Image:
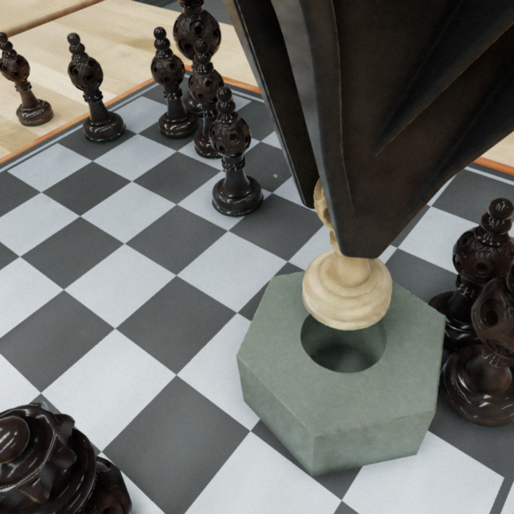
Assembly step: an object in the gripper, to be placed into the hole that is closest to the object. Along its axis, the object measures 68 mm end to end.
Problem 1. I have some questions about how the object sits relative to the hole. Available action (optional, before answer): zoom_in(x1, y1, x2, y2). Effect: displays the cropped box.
zoom_in(230, 210, 430, 410)
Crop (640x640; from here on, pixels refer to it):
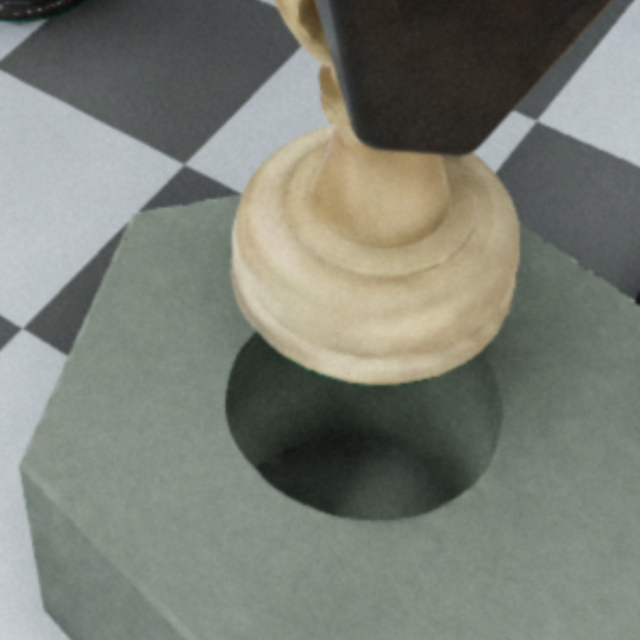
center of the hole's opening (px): (362, 399)
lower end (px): (369, 276)
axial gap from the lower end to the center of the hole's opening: 16 mm
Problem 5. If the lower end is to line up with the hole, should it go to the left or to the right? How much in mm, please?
right, 1 mm
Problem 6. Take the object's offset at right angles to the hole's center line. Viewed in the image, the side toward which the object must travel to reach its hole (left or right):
Right
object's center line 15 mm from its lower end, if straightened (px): (380, 177)
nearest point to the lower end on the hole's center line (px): (372, 308)
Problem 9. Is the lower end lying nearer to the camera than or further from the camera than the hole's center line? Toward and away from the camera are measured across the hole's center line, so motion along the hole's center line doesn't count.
further
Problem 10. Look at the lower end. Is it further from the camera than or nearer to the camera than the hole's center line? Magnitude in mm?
further, 4 mm
